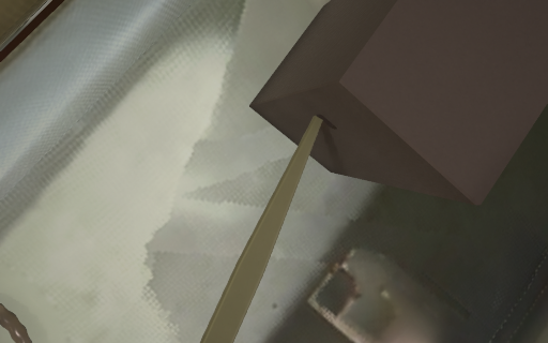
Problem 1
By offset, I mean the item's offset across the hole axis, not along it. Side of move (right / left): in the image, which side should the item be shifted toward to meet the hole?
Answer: Right
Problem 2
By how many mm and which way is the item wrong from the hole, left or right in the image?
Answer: 2 mm left
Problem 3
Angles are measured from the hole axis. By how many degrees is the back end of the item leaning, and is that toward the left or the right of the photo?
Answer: 11°, toward the right.
